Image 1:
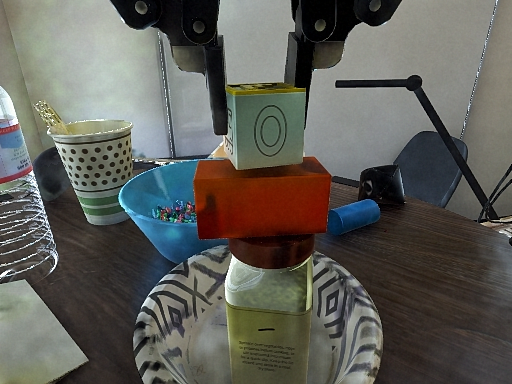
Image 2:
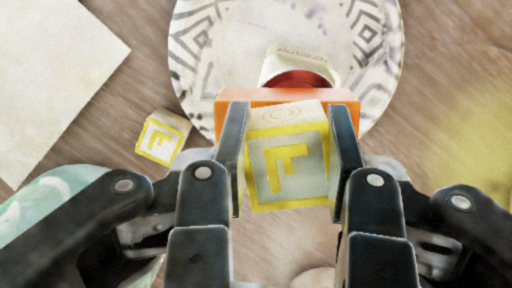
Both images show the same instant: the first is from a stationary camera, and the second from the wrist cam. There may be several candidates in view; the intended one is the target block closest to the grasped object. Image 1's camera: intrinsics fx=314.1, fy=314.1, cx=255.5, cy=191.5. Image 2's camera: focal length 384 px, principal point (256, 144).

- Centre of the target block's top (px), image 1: (260, 166)
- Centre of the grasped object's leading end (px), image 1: (260, 157)
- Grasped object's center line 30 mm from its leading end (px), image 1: (260, 88)
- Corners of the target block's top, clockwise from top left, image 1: (197, 159), (315, 155), (332, 174), (192, 180)
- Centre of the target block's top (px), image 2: (285, 135)
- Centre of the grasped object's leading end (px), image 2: (286, 138)
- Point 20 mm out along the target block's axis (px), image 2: (287, 152)
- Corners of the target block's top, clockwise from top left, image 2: (212, 100), (362, 101), (356, 168), (215, 166)
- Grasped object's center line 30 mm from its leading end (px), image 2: (288, 168)
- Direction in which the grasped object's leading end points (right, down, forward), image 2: [0.06, -0.34, 0.94]
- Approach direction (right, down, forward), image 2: [0.05, -0.33, 0.94]
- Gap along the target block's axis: 4 mm
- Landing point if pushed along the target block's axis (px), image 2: (286, 135)
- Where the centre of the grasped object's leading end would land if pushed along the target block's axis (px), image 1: (260, 166)
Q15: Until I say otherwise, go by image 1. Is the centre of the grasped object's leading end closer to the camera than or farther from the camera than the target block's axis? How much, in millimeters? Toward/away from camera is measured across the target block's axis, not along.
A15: 0 mm
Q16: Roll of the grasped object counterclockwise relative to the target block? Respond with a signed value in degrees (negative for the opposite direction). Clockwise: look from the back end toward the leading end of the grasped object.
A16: 9
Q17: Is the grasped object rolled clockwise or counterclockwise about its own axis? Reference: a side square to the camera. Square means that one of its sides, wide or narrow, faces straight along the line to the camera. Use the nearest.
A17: Counterclockwise
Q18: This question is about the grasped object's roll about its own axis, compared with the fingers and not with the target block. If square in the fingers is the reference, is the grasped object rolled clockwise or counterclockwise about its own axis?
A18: Counterclockwise
